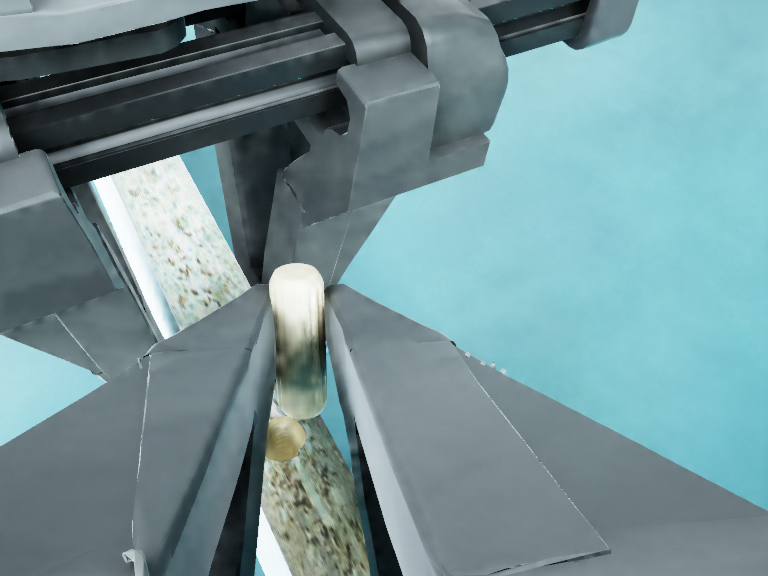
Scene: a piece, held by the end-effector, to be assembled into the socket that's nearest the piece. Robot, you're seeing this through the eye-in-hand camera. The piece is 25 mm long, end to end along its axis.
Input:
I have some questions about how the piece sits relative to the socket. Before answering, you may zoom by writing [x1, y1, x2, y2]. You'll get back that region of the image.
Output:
[130, 210, 460, 540]
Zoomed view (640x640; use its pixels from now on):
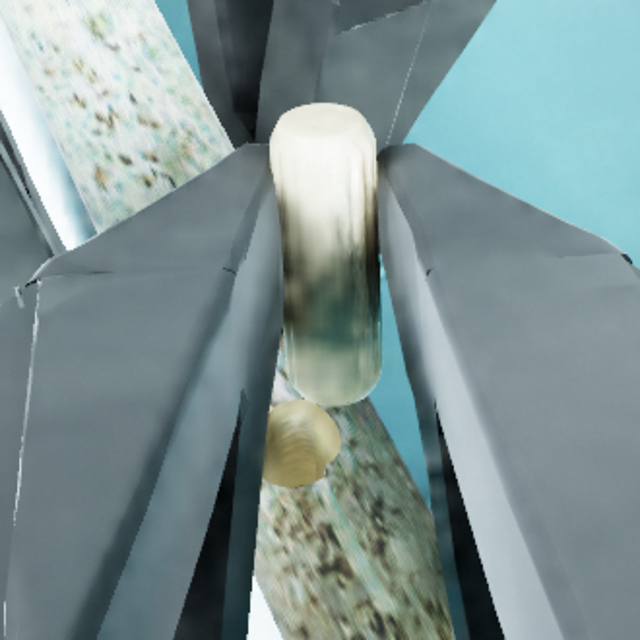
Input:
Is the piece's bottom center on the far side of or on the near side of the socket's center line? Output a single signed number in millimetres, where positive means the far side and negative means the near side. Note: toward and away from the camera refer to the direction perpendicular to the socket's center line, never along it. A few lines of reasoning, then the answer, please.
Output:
Bottom at (335, 385), socket at (295, 442)
Gap along the axis ≈ 8.7 mm
Pushed straight in, it lands at (337, 434)
Its miss has a component of 4.8 px to the far side
Scale that way ≈ 10.44 px/mm
Offset = 4.8 / 10.44 = 0.5 mm
=> 0.5
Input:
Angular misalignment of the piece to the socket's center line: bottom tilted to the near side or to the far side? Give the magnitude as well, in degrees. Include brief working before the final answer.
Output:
If it were straight, the piece would be seen about 28° from end-on
It's seen about 53° from end-on
Its rear end leans 53 - 28 = 25° to the far side, so its bottom points to the near side
=> Near side, 25°
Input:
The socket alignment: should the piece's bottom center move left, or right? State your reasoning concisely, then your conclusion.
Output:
Bottom at (335, 385), socket at (295, 442)
Gap along the axis ≈ 8.7 mm
Pushed straight in, it lands at (337, 434)
Its miss has a component of 42.8 px right
Scale that way ≈ 11.57 px/mm
Offset = 42.8 / 11.57 = 3.7 mm
=> Left
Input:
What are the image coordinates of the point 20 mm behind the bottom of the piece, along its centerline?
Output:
(324, 173)
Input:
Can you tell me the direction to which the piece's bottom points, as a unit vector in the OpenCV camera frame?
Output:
[-0.01, 0.89, 0.46]
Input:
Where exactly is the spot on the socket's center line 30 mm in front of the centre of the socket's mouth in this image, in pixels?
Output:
(278, 250)
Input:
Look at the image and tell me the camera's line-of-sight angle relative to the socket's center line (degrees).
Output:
26°
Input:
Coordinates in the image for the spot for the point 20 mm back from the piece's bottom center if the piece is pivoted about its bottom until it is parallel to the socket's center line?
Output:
(330, 251)
